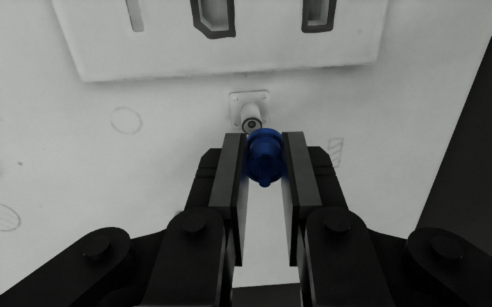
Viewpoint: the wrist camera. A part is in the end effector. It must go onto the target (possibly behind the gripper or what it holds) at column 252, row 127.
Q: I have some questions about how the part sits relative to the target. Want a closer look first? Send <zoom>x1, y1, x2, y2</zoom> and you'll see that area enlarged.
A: <zoom>200, 100, 300, 200</zoom>
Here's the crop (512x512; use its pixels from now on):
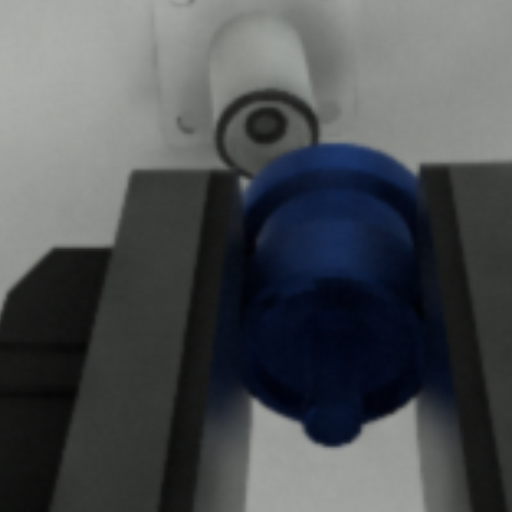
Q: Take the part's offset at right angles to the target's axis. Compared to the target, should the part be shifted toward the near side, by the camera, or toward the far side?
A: Toward the near side, 0.7 mm.
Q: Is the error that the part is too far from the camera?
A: Yes
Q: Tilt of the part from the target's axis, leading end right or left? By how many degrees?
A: 5.8 deg right
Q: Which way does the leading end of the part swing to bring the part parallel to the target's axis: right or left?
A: left
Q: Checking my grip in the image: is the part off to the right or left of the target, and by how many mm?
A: Right, 3.9 mm
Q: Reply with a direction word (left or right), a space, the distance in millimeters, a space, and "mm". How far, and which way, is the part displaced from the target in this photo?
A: right 3.9 mm
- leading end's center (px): (334, 224)
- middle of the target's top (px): (267, 139)
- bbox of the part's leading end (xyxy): [235, 139, 433, 302]
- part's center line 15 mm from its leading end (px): (336, 353)
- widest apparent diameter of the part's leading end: 199 px
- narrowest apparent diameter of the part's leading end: 163 px
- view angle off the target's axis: 29.2 deg
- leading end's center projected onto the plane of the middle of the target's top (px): (317, 138)
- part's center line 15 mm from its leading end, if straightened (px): (358, 346)
